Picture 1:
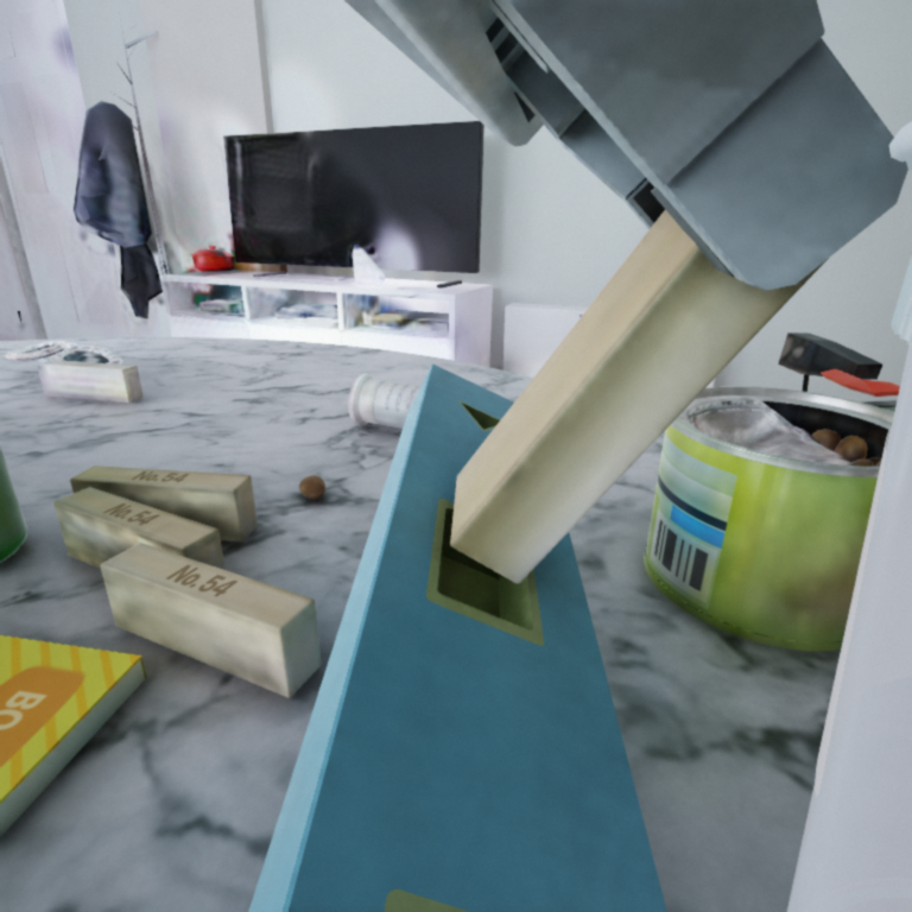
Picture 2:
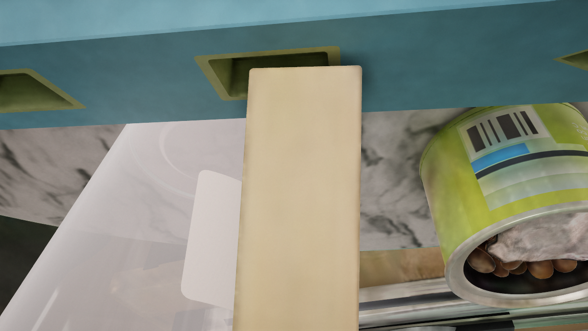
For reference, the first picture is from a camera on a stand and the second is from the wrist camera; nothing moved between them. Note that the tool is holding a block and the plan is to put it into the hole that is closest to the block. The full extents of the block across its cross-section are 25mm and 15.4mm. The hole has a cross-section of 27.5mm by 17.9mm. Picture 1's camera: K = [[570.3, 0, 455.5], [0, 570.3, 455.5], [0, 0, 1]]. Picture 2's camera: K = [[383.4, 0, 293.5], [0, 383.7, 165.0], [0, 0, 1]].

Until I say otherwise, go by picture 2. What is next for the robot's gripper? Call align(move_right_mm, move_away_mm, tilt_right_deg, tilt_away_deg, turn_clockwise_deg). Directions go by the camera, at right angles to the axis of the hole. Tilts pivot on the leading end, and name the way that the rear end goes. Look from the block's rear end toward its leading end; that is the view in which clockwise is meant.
align(-8.4, 2.5, 1, -8, 1)

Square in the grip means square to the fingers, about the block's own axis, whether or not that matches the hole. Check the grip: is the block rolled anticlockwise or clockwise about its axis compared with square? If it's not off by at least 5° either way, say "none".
Anticlockwise
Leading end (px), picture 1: [484, 527]
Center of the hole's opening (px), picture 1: [485, 562]
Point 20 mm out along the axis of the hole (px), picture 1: [537, 477]
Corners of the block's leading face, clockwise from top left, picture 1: [455, 476], [513, 511], [518, 587], [448, 547]
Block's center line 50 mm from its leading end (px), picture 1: [660, 320]
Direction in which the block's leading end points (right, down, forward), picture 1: [-0.55, 0.72, 0.42]
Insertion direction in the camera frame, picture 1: [-0.43, 0.81, 0.40]
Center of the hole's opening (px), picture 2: [273, 76]
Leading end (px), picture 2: [308, 79]
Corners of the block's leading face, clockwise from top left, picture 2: [248, 67], [362, 63], [361, 90], [264, 91]
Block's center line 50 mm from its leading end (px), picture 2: [299, 299]
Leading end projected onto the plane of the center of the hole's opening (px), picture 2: [308, 72]
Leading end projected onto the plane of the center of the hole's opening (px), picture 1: [479, 534]
